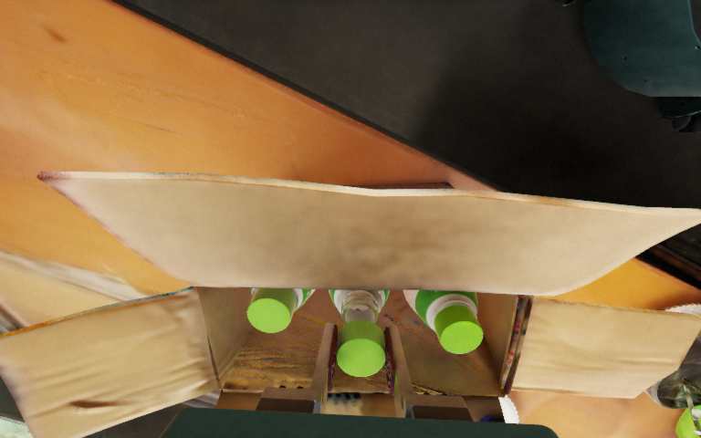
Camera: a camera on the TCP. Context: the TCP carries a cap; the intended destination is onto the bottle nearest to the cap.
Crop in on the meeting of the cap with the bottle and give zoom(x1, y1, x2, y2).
zoom(320, 290, 420, 390)
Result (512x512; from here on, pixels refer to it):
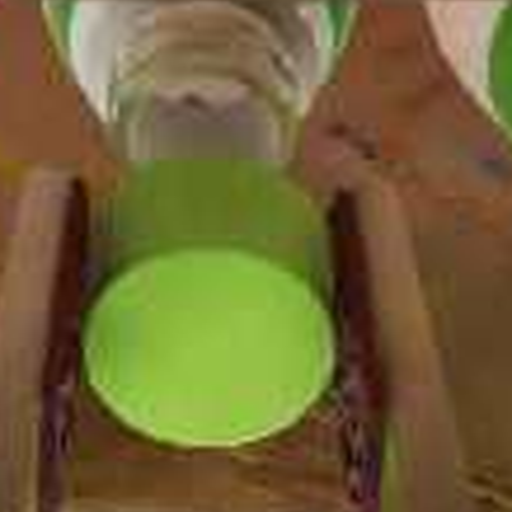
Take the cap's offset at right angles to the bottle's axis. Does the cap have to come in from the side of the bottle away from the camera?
Yes
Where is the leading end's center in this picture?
(206, 254)
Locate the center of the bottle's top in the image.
(203, 137)
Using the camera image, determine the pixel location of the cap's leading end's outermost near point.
(204, 151)
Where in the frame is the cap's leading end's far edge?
(209, 352)
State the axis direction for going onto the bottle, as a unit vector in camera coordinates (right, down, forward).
[0.01, -0.38, 0.93]
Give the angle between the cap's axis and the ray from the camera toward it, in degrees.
41°
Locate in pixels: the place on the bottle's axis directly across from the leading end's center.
(205, 219)
